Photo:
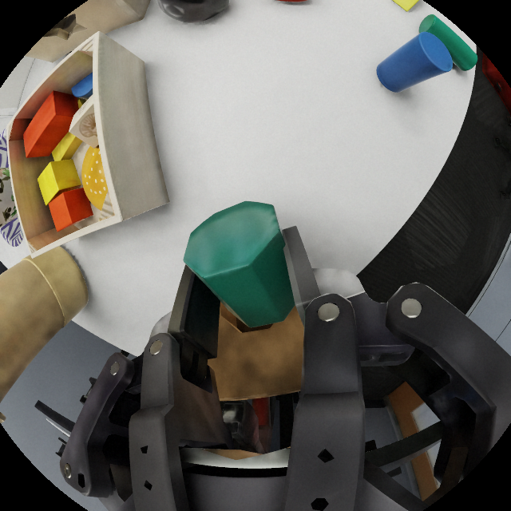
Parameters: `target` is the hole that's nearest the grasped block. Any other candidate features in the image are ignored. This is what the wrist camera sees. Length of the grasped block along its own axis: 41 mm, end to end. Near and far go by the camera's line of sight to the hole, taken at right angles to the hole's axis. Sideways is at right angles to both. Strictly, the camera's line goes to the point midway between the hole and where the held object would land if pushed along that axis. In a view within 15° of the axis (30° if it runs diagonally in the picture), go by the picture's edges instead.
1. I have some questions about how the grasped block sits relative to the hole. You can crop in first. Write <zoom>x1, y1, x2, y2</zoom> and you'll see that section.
<zoom>210, 210, 390, 390</zoom>
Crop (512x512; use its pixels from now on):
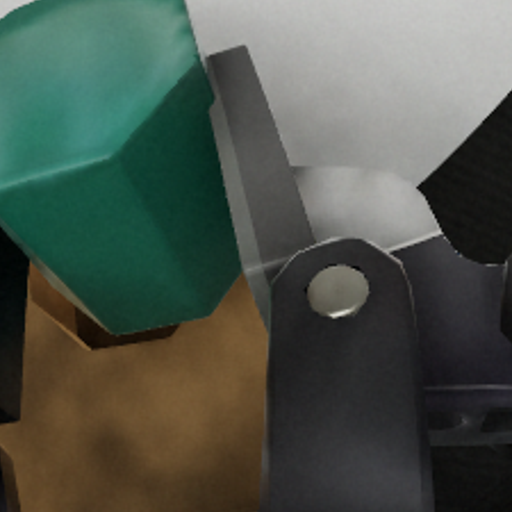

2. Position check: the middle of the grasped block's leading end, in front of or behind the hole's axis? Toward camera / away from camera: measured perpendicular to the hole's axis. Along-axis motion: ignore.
in front

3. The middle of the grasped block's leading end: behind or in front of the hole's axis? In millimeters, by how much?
8.8 mm in front

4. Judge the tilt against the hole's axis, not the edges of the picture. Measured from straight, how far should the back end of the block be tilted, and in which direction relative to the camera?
7°, toward the camera

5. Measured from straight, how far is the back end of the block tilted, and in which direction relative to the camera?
7°, away from the camera

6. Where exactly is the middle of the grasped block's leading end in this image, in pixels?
(148, 234)

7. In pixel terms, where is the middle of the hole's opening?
(113, 251)

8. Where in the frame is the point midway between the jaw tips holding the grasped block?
(106, 142)

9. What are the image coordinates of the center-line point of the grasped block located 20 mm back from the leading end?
(104, 163)

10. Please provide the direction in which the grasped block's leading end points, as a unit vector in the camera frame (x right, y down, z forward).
[0.35, 0.66, 0.66]

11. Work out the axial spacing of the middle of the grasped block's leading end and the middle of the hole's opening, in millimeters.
11.9

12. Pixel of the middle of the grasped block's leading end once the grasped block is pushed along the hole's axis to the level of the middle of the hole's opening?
(166, 261)

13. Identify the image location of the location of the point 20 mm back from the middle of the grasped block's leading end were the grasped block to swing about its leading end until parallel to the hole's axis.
(110, 174)

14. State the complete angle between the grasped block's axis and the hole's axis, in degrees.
7
